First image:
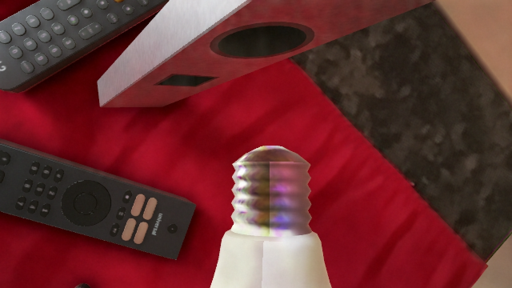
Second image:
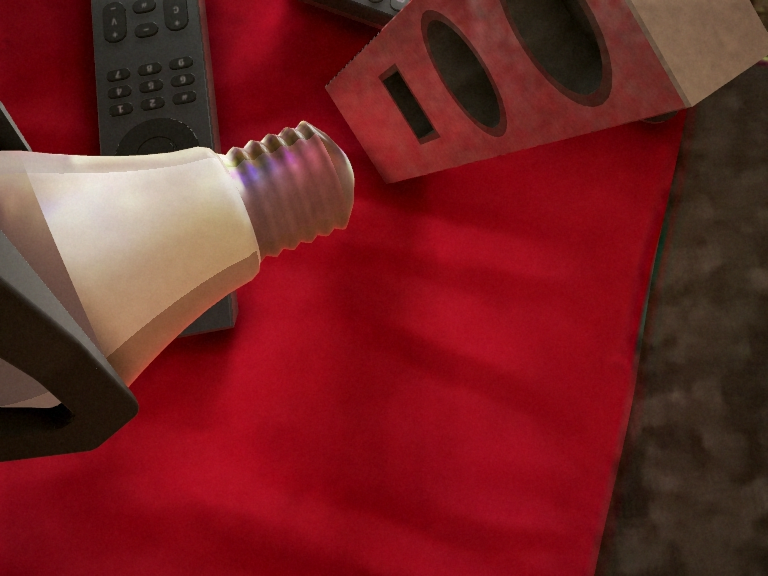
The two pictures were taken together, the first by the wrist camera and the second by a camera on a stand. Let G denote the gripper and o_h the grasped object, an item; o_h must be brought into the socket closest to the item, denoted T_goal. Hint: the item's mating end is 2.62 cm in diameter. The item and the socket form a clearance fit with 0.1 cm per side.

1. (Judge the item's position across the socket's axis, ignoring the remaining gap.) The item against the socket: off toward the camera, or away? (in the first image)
away
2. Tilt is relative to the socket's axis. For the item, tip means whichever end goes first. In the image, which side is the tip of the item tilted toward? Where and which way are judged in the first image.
Right
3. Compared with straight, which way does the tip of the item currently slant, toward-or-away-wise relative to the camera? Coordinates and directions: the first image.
Away from the camera
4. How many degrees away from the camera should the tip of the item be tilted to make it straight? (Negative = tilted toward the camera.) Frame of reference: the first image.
-10.9°
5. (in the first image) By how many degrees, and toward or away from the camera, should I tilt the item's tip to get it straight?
10.9 degrees, toward the camera.
